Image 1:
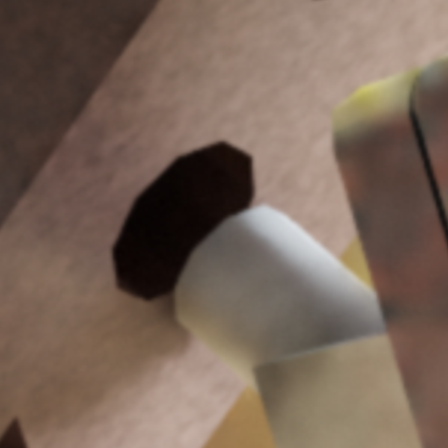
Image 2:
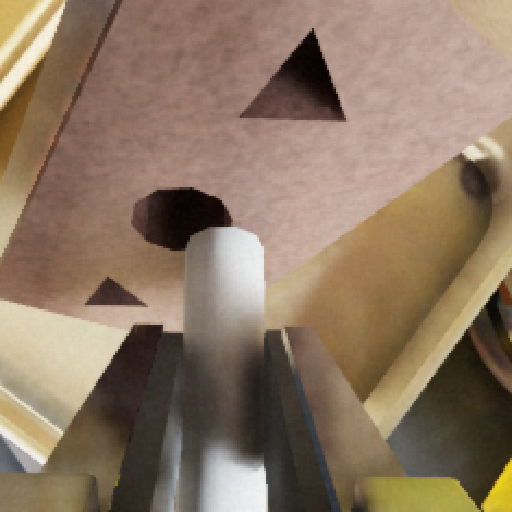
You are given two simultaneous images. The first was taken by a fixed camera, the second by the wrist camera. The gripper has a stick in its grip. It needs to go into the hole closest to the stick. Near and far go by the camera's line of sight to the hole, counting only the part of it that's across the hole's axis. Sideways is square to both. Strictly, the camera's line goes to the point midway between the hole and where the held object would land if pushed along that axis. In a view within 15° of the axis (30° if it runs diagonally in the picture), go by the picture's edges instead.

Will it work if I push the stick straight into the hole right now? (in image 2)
Not yet. Shift the stick 7 mm to the left and 6 mm toward the viewer. Then slide it straight in.
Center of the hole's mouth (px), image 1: (184, 222)
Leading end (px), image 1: (231, 268)
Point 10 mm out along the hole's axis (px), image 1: (266, 290)
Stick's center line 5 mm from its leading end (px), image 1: (270, 302)
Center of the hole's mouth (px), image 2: (181, 221)
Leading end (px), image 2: (224, 249)
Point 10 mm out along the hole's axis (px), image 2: (180, 281)
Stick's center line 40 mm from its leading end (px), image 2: (220, 505)
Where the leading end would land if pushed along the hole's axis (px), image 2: (224, 245)
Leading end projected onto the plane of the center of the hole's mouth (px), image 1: (226, 263)
